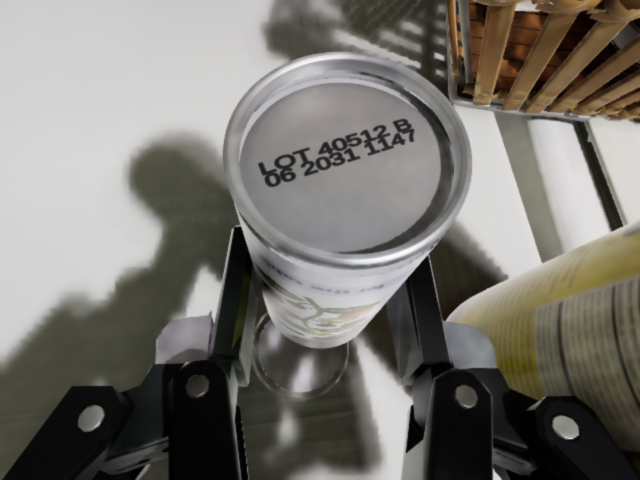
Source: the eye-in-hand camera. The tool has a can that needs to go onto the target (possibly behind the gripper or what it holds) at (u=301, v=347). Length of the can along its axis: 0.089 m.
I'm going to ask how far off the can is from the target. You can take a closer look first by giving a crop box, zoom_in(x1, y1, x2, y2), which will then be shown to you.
zoom_in(180, 90, 570, 480)
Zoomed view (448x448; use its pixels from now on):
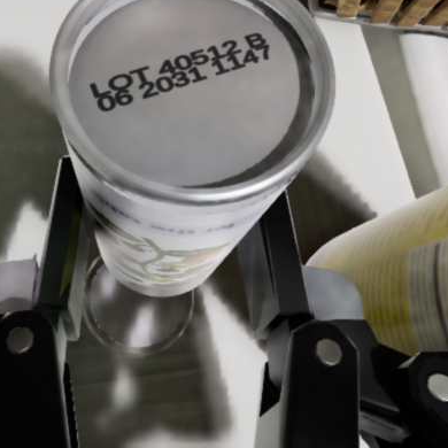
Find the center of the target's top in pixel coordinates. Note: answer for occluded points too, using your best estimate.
[139, 295]
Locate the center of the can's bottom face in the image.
[161, 231]
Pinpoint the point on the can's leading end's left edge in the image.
[97, 230]
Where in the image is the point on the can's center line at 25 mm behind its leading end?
[166, 207]
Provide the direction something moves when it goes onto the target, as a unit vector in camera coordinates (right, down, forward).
[-0.16, 0.35, 0.92]
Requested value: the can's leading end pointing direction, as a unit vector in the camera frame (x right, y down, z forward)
[-0.05, 0.37, 0.93]
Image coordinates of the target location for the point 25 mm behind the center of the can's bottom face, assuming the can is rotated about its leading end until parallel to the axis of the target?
[176, 209]
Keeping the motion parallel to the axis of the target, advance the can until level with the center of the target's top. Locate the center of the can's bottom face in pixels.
[150, 247]
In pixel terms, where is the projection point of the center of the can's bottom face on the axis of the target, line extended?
[148, 286]
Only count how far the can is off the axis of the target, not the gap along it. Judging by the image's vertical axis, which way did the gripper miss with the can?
Up
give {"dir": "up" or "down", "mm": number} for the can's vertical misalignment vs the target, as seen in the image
{"dir": "up", "mm": 17.2}
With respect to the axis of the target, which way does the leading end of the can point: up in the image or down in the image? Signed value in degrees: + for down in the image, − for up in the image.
0.9
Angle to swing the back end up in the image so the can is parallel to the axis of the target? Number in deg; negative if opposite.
-0.9
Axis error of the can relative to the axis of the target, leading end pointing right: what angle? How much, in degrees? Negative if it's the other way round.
6.3
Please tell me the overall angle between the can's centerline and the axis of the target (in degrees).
6.3 deg
